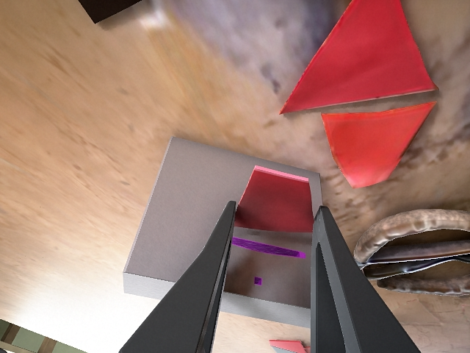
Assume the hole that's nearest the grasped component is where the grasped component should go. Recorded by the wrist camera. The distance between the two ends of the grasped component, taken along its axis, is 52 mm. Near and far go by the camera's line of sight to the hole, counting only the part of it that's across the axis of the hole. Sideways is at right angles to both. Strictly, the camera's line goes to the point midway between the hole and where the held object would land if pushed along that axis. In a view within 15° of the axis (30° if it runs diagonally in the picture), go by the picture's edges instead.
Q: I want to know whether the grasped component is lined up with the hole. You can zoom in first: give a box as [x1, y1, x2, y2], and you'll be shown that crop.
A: [190, 130, 400, 340]
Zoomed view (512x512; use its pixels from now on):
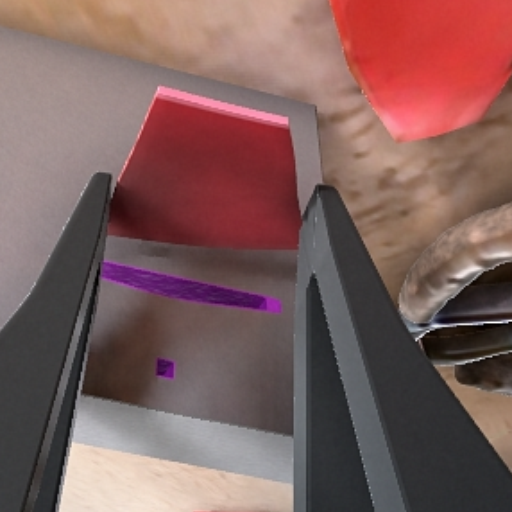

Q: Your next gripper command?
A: Swing the grasped component's tail end 10 deg right and 15 deg away from the camera, pivoting on its leading end. Move the grasped component 5 mm toward the camera. Then guide it straight in.

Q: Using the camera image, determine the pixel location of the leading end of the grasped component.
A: (199,242)

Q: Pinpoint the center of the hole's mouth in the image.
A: (169,286)

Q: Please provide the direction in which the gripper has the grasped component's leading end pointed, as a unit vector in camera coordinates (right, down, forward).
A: [0.05, 0.55, 0.84]

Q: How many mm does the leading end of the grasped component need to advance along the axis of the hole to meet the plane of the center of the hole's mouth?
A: 12 mm

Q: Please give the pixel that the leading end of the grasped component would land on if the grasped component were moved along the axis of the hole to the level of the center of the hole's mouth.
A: (180,271)
